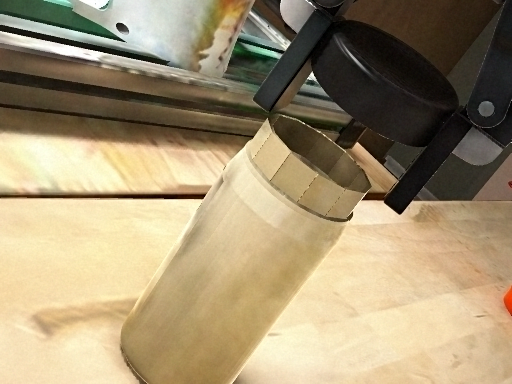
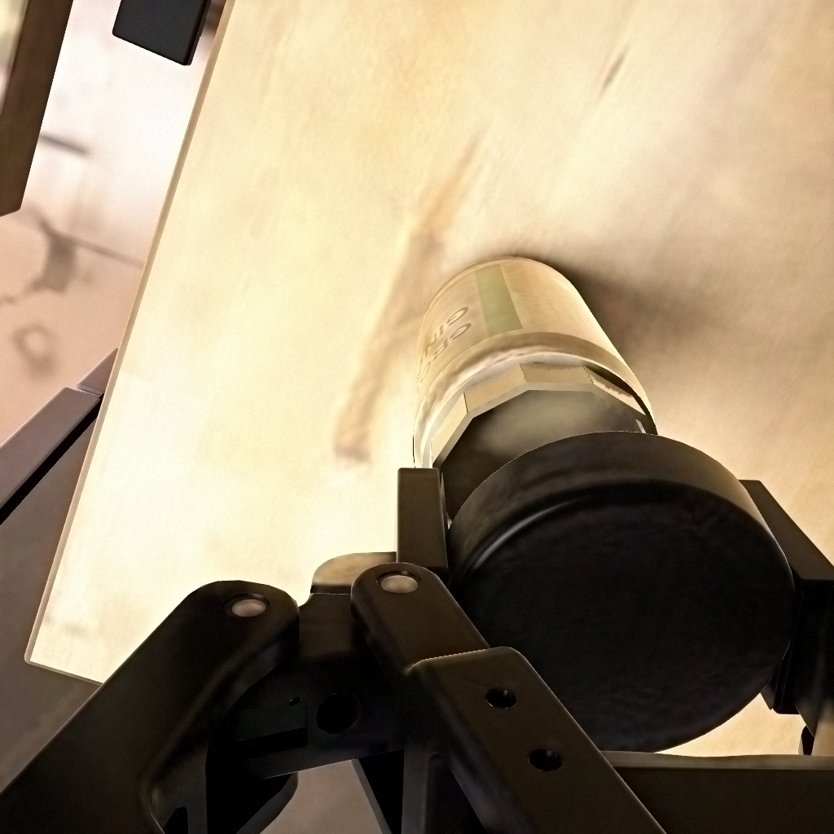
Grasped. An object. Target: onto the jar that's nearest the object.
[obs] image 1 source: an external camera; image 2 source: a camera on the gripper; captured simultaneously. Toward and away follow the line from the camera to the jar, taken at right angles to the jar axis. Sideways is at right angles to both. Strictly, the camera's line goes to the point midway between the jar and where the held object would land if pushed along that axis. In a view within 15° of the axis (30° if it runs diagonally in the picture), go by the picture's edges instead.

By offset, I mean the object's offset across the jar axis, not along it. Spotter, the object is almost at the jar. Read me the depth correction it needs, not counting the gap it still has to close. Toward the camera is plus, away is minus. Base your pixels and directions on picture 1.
-0.8 mm

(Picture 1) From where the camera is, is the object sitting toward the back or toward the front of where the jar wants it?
front

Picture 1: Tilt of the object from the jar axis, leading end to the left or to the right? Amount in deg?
1° right

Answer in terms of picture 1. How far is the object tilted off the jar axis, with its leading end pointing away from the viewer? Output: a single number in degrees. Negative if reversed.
7
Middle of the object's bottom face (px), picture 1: (372, 100)
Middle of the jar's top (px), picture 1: (319, 152)
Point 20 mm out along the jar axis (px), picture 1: (354, 105)
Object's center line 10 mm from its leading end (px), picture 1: (390, 76)
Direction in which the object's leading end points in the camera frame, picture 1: [-0.50, 0.73, 0.47]
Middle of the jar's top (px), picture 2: (549, 497)
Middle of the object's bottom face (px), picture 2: (599, 570)
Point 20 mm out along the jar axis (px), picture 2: (568, 550)
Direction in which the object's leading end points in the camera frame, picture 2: [-0.01, -0.45, 0.89]
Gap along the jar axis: 25.4 mm
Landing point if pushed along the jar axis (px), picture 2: (572, 499)
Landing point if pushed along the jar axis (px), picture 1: (328, 159)
